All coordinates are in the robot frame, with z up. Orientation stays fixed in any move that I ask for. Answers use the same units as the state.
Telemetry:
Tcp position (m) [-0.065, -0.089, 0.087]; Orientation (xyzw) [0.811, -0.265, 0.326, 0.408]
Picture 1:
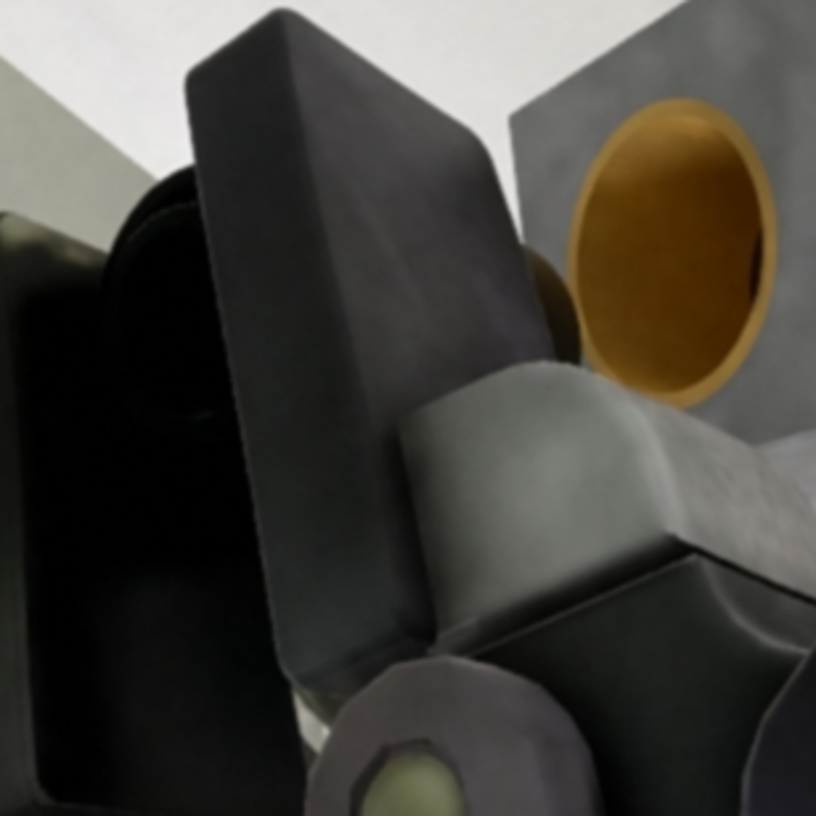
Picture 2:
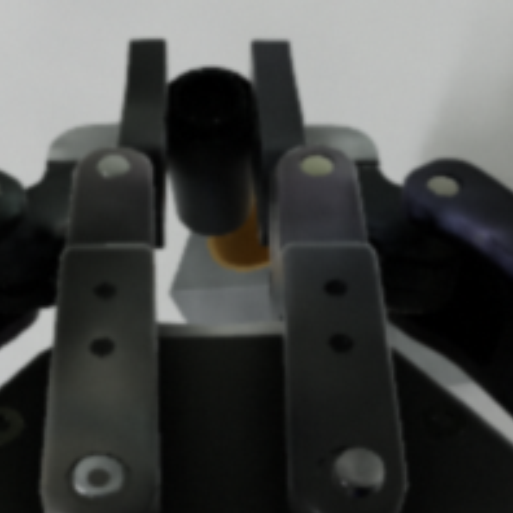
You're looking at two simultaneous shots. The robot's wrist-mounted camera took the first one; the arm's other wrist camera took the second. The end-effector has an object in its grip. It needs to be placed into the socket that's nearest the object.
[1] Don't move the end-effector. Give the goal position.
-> [-0.065, -0.089, 0.087]

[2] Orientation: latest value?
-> [0.811, -0.265, 0.326, 0.408]
